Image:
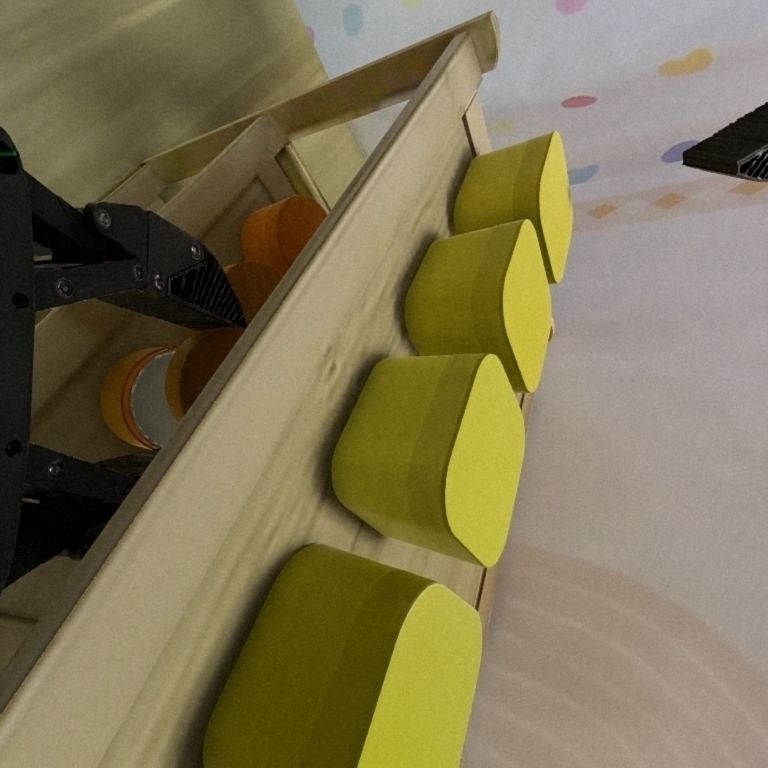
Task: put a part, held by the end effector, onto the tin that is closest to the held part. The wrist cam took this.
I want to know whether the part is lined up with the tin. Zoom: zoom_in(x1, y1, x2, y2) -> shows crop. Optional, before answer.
zoom_in(30, 280, 260, 510)
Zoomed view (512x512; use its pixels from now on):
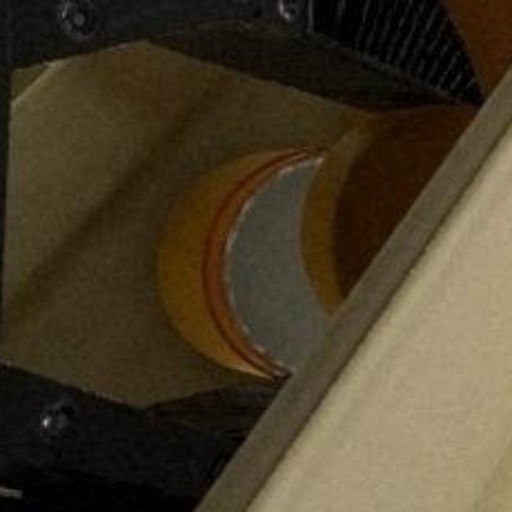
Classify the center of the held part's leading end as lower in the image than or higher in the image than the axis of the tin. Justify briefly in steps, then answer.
Leading end at (428, 234), tin at (351, 267)
Gap along the axis ≈ 17.8 mm
Pushed straight on, it lands at (380, 232)
Its miss has a component of 36.0 px up in the image
Scale that way ≈ 4.63 px/mm
Offset = 36.0 / 4.63 = 7.8 mm
Answer: higher
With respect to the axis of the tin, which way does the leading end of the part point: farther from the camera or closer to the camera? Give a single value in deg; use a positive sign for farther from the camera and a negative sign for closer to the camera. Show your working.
If it were straight, the part would be seen about 33° from end-on
It's seen about 33° from end-on
Its rear end leans 33 - 33 = 0°
Answer: 0
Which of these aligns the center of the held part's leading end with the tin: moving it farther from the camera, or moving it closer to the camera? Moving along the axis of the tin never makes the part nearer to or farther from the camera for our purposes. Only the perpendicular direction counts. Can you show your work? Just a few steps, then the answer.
Leading end at (428, 234), tin at (351, 267)
Gap along the axis ≈ 17.8 mm
Pushed straight on, it lands at (380, 232)
Its miss has a component of 26.4 px farther from the camera
Scale that way ≈ 4.47 px/mm
Offset = 26.4 / 4.47 = 5.9 mm
Answer: closer
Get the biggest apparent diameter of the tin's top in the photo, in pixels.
241 px
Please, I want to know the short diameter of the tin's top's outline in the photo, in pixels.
229 px
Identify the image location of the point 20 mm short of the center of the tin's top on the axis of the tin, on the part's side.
(405, 271)
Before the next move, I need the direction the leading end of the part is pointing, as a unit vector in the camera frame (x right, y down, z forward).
[-0.83, 0.00, 0.56]
